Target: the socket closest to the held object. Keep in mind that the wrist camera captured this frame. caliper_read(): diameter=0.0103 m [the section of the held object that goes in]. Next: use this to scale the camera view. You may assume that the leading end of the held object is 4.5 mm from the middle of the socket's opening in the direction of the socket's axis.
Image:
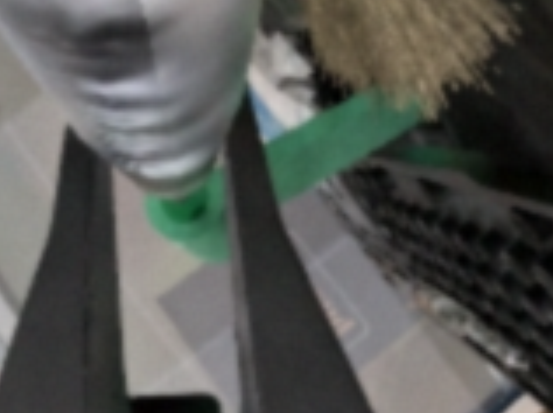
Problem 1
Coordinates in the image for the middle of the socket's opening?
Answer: [184, 199]
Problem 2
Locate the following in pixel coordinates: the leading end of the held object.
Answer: [179, 195]
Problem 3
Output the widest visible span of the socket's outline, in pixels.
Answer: 50
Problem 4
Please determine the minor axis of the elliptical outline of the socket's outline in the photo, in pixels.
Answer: 47
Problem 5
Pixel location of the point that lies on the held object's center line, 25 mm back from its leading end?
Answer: [175, 177]
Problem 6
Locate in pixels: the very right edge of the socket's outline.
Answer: [209, 197]
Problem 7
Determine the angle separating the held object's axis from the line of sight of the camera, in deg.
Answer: 9.2
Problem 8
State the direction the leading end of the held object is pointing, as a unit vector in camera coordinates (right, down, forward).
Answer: [0.03, 0.25, 0.97]
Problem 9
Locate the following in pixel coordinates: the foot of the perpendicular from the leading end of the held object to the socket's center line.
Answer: [179, 194]
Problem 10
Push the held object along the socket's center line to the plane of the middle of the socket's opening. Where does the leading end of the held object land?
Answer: [184, 199]
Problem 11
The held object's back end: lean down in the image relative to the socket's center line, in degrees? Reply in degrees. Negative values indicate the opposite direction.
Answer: 6.3
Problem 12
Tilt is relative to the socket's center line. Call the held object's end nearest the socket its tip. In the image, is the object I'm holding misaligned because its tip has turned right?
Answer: No
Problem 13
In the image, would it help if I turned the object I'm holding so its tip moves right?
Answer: Yes
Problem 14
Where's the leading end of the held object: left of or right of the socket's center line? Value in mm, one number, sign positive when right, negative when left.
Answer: 0
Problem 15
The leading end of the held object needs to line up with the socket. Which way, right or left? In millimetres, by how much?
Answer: 0 mm
